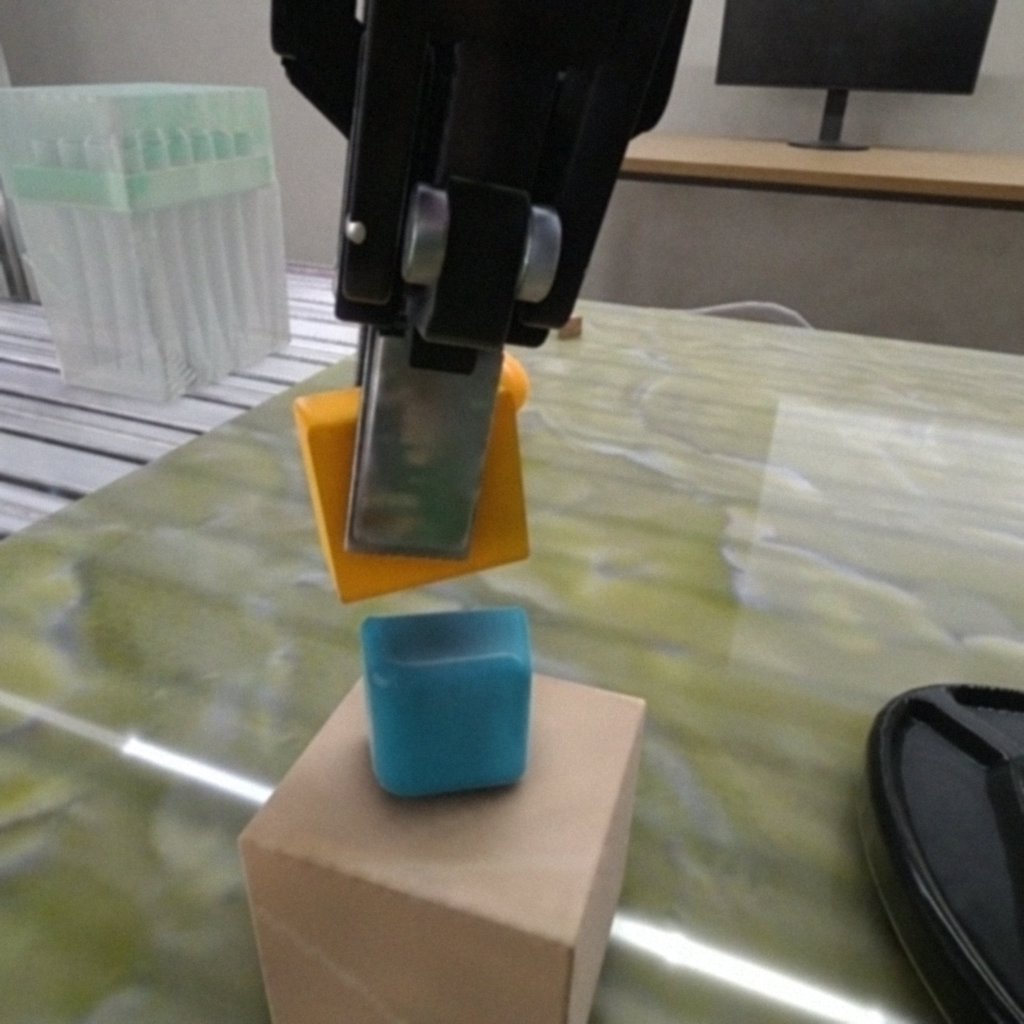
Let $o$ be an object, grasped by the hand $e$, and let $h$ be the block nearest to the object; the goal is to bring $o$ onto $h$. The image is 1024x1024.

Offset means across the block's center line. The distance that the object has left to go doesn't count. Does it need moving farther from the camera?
No.
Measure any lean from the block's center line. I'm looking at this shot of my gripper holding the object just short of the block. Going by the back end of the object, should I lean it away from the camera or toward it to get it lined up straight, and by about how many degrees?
Toward the camera, 5.7°
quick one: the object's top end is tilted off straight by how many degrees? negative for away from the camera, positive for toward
-5.7°
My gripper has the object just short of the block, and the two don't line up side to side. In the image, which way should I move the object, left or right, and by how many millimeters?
Right, 4 mm
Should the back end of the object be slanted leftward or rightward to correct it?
It should be slanted rightward.
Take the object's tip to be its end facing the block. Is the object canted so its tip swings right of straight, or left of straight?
Right
